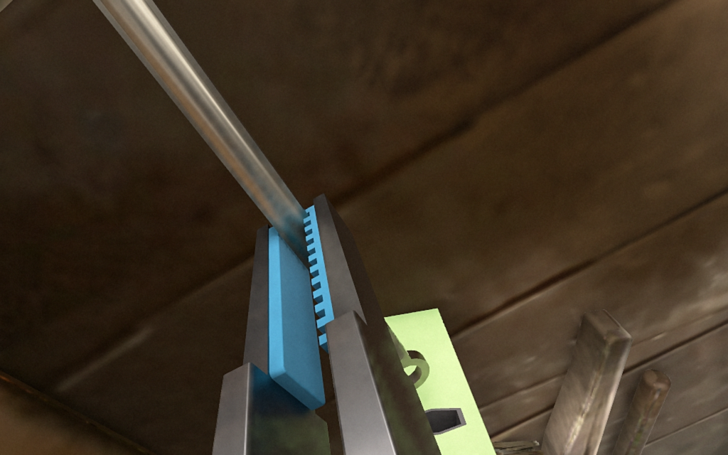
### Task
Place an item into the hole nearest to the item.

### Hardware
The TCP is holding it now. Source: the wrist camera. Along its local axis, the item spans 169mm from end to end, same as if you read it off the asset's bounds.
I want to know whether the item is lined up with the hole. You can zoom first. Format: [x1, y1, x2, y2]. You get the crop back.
[350, 305, 500, 455]
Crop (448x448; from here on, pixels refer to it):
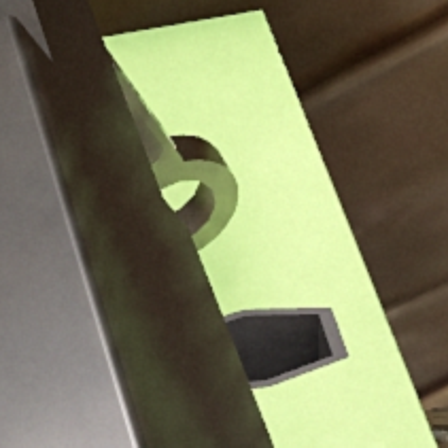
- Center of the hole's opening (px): [254, 347]
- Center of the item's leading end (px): [195, 234]
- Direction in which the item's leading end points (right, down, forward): [0.46, 0.72, 0.53]
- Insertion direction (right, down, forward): [0.12, 0.85, 0.52]
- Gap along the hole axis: 17 mm
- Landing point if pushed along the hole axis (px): [202, 316]
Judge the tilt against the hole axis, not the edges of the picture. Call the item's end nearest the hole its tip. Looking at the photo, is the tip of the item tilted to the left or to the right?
To the right.
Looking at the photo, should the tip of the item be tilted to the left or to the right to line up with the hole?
To the left.
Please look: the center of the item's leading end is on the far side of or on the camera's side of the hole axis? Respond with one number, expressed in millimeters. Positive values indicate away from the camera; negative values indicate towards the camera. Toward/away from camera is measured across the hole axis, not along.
5
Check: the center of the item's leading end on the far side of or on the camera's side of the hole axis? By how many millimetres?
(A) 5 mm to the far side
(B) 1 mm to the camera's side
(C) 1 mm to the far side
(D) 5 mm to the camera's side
A
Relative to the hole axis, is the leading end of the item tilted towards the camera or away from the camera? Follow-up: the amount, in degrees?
Away, 6.0 degrees
